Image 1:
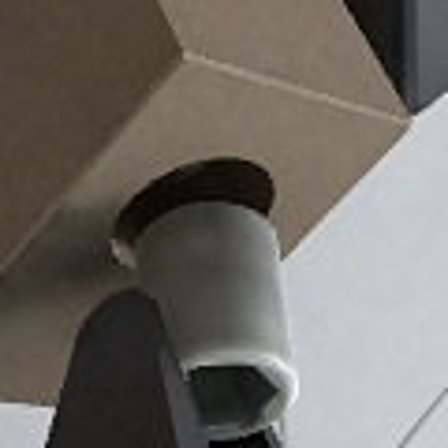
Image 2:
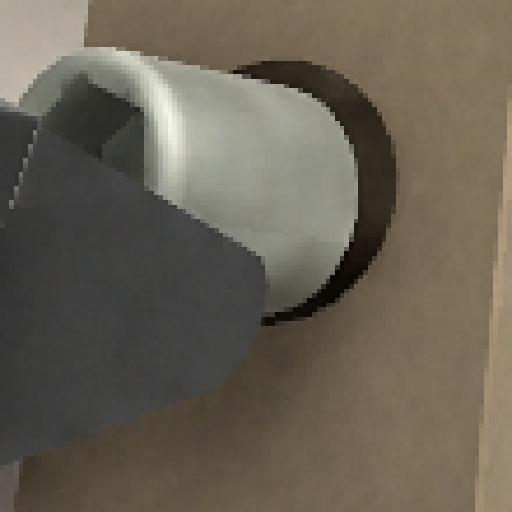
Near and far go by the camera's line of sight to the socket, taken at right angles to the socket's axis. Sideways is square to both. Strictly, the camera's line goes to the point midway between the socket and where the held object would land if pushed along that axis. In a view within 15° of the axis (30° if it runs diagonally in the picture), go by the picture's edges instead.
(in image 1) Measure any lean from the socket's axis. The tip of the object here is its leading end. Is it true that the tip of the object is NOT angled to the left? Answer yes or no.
yes
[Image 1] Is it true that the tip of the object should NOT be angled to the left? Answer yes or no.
no
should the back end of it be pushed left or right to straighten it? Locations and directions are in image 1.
right
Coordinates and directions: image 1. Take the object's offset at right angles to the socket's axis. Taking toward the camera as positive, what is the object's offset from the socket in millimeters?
-2 mm
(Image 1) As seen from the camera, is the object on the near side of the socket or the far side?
far
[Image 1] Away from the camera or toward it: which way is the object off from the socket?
away
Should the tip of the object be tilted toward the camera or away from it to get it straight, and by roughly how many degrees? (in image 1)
Toward the camera, 8.0°
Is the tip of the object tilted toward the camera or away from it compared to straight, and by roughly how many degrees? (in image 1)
Away from the camera, 8.0°
